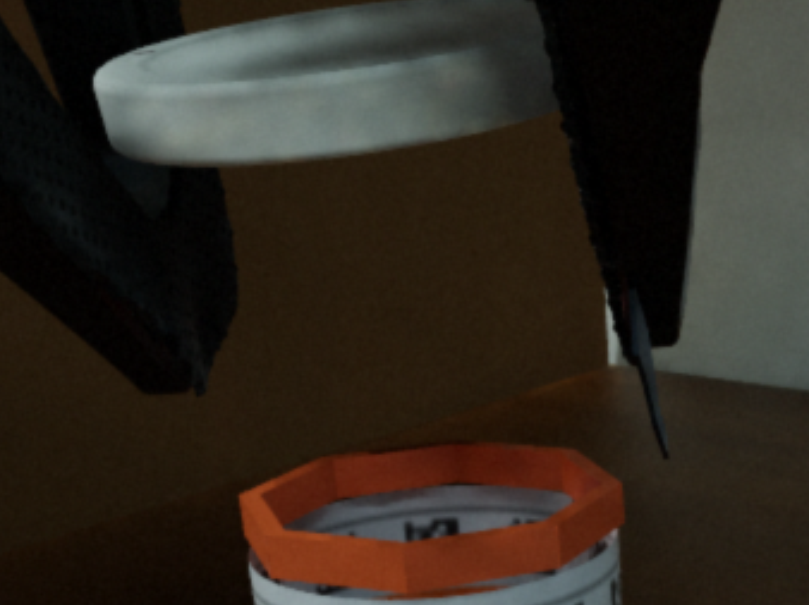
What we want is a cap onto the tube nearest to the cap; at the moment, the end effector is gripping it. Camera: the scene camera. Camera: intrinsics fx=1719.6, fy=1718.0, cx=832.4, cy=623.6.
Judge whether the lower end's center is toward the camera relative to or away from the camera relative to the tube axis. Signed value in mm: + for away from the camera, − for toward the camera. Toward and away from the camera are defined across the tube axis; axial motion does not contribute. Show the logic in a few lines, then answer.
Lower end at (368, 108), tube at (431, 488)
Gap along the axis ≈ 28.0 mm
Pushed straight on, it lands at (408, 495)
Its miss has a component of 4.6 px toward the camera
Scale that way ≈ 3.71 px/mm
Offset = 4.6 / 3.71 = 1.2 mm
Final answer: -1.2
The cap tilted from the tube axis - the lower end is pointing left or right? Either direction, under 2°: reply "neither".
Right
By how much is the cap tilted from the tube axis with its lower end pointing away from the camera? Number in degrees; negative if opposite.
5
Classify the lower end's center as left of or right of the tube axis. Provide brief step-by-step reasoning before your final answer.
Lower end at (368, 108), tube at (431, 488)
Gap along the axis ≈ 28.0 mm
Pushed straight on, it lands at (408, 495)
Its miss has a component of 24.1 px left
Scale that way ≈ 13.56 px/mm
Offset = 24.1 / 13.56 = 1.8 mm
Final answer: Left
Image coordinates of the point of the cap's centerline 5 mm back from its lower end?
(352, 33)
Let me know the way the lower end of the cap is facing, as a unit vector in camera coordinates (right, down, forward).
[0.10, 0.88, 0.46]
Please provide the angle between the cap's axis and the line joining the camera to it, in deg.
81°
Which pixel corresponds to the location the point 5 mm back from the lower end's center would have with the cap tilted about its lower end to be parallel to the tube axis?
(360, 32)
